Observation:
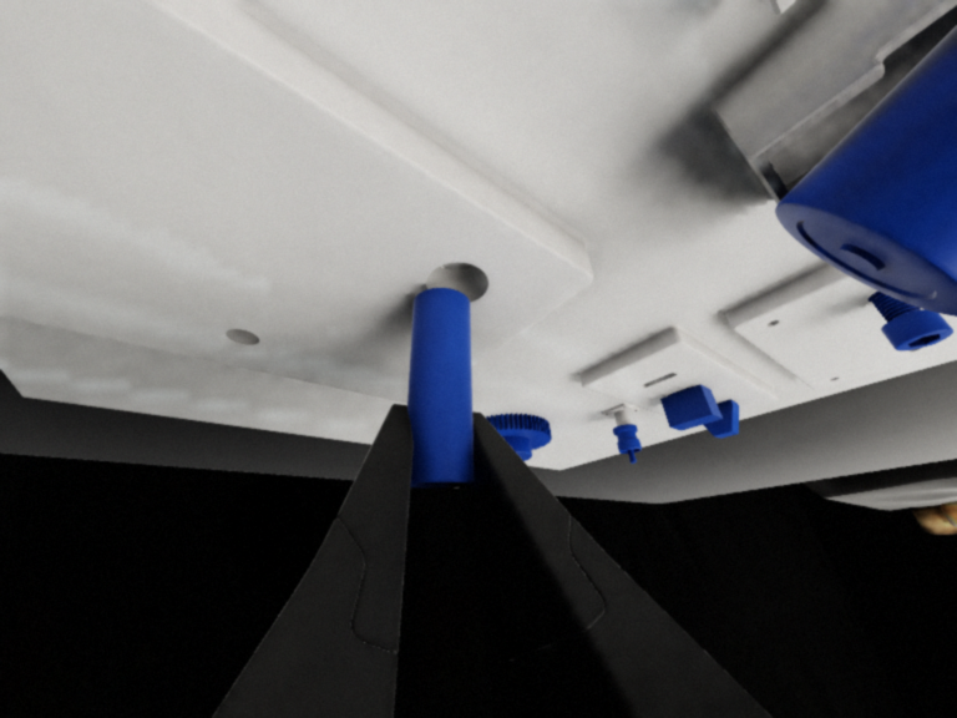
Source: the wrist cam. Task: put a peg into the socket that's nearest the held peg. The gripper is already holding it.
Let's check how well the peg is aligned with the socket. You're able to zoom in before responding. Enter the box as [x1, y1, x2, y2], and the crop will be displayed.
[260, 190, 610, 540]
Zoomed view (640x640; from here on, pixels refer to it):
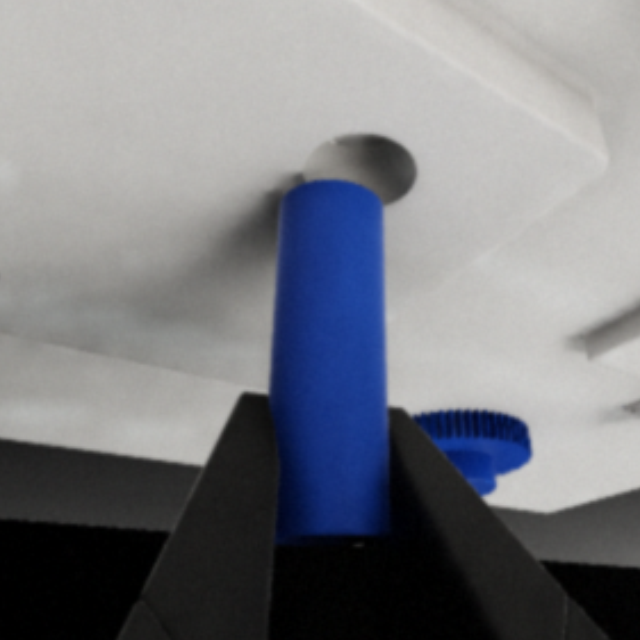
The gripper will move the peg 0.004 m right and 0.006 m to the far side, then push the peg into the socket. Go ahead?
Not yet. That move goes the wrong way. Swing the peg's tail end 5° to the near side, pivoting on its leading end. Shift the peg 0.004 m right and 0.006 m to the near side. Then push it straight in.
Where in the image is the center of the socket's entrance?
(360, 175)
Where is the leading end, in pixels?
(332, 208)
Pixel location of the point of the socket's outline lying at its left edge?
(303, 175)
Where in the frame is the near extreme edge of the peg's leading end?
(330, 176)
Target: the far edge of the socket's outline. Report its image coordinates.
(359, 210)
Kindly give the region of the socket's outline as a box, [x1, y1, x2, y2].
[304, 134, 415, 210]
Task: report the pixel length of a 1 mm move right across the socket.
6.6
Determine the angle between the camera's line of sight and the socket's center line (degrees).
48
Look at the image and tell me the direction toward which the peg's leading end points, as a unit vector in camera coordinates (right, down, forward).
[-0.03, -0.91, 0.42]
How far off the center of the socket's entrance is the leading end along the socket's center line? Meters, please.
0.002 m
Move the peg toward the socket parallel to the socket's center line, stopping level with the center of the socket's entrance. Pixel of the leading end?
(332, 199)
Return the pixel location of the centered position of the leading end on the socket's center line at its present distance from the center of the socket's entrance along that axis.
(360, 184)
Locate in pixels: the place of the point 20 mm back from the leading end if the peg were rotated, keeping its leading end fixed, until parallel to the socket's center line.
(332, 320)
